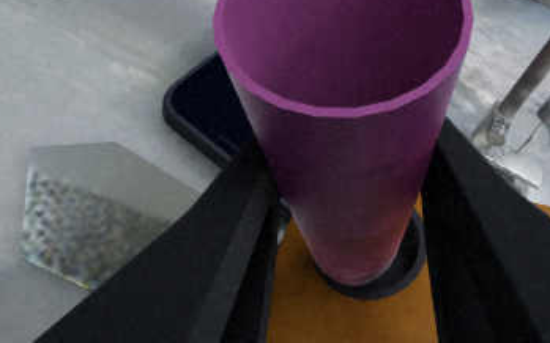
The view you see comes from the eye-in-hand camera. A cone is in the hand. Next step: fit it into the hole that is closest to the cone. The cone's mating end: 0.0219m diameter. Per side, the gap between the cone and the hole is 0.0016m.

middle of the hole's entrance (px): [369, 239]
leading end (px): [354, 247]
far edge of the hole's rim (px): [365, 195]
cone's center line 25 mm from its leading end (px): [353, 200]
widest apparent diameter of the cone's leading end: 77 px
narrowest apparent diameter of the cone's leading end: 74 px
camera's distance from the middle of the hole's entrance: 16.1 cm
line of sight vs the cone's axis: 21°
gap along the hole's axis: 4.5 mm
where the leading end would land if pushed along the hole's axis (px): [355, 257]
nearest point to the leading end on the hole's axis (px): [368, 229]

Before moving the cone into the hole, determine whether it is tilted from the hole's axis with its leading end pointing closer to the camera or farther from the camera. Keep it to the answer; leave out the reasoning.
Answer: farther

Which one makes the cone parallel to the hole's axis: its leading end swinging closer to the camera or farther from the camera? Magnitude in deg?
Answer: 9° closer

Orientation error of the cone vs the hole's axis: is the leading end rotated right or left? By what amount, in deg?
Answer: 1° left

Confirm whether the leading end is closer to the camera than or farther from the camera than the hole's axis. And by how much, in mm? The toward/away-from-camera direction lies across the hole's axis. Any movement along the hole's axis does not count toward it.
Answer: 4.4 mm closer
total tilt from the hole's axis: 9°
